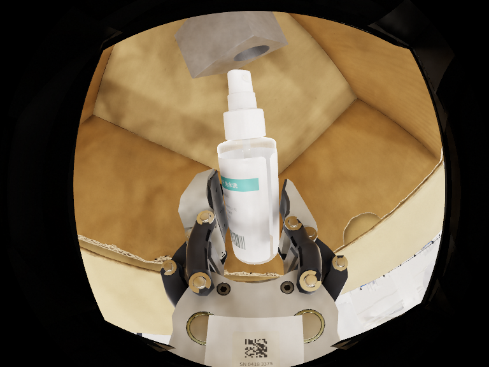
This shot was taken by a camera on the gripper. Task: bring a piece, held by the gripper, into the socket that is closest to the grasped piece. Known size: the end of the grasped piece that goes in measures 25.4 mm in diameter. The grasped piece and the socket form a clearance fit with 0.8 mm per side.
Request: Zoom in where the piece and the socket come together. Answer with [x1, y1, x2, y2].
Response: [140, 0, 370, 230]
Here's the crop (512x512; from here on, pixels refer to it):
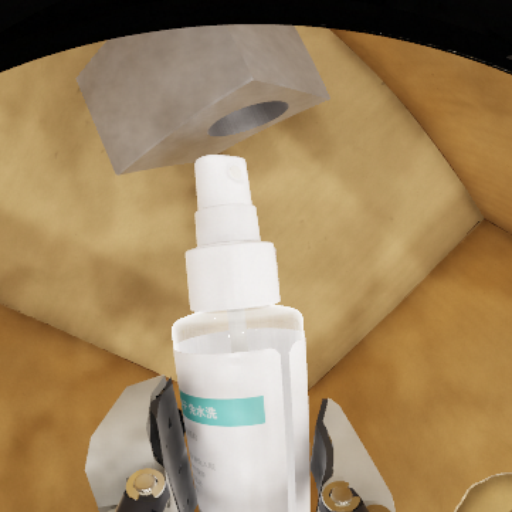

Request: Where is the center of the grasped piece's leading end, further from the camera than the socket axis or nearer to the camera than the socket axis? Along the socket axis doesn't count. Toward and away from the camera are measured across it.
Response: nearer
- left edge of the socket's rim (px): (208, 134)
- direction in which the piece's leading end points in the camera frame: [-0.10, -0.93, -0.34]

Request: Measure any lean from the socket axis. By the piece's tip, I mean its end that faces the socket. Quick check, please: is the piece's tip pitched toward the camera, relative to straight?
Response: No
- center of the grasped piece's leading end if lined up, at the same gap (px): (261, 150)
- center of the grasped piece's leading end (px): (219, 159)
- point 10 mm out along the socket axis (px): (259, 146)

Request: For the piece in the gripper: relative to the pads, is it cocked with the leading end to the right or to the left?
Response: left
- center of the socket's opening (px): (248, 119)
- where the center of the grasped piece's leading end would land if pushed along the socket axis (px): (205, 126)
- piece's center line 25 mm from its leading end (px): (228, 239)
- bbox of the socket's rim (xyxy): [207, 101, 288, 136]
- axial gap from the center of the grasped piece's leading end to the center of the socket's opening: 11.7 mm
